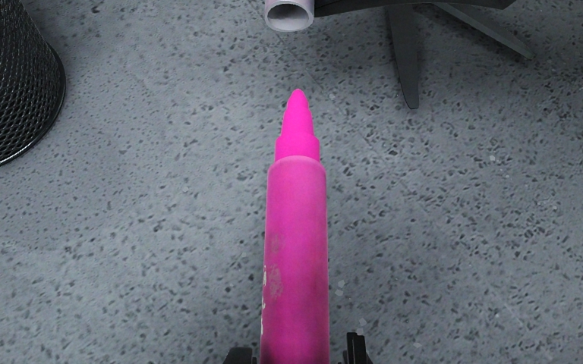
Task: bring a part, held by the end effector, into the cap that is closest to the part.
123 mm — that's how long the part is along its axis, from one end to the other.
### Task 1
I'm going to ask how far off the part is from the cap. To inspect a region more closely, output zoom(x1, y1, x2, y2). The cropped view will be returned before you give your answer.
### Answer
zoom(160, 0, 430, 270)
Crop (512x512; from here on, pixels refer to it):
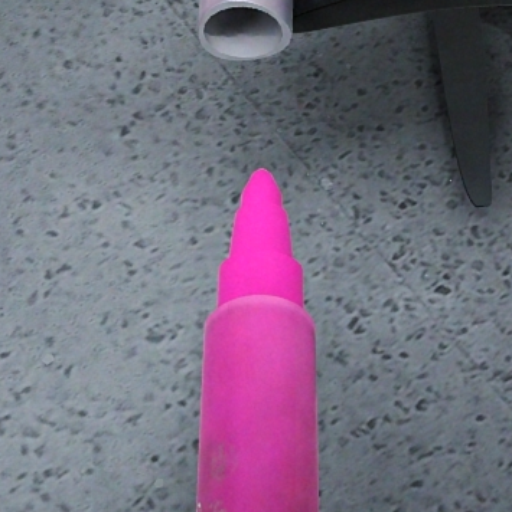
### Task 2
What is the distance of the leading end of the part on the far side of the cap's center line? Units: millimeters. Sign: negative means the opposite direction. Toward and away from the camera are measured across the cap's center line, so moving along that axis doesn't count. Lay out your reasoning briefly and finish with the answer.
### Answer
Leading end at (261, 171), cap at (243, 32)
Gap along the axis ≈ 28.3 mm
Pushed straight in, it lands at (267, 12)
Its miss has a component of 21.3 px towards the camera
Scale that way ≈ 4.15 px/mm
Offset = 21.3 / 4.15 = 5.1 mm
Answer: -5.1
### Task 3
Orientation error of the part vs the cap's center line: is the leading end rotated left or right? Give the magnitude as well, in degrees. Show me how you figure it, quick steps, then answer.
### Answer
Leading end at (261, 171)
50 mm back along its center line: (258, 500)
If it were straight, that would be at (249, 510)
The difference has a component of 8.2 px right
At about 7.98 px/mm, that's 8.2 / 7.98 = 1.0 mm
Its back end leans asin(1.0 / 50) = 1° that way, so its leading end points left
Answer: 1° left
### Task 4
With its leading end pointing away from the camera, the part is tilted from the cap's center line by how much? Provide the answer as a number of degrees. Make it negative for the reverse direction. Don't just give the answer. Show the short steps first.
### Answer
If it were straight, the part would be seen about 59° from end-on
It's seen about 54° from end-on
Its back end leans 59 - 54 = 5° towards the camera, so its leading end points away from the camera
Answer: 5
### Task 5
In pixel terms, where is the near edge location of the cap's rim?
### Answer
(243, 6)
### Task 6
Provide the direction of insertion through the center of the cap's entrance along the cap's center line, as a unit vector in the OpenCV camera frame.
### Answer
[0.04, -0.93, 0.38]
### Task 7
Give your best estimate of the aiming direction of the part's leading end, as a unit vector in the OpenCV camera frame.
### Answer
[0.01, -0.89, 0.46]
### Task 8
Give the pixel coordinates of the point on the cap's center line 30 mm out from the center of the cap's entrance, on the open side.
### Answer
(235, 197)
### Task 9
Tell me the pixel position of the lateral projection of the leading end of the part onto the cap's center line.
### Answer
(235, 188)
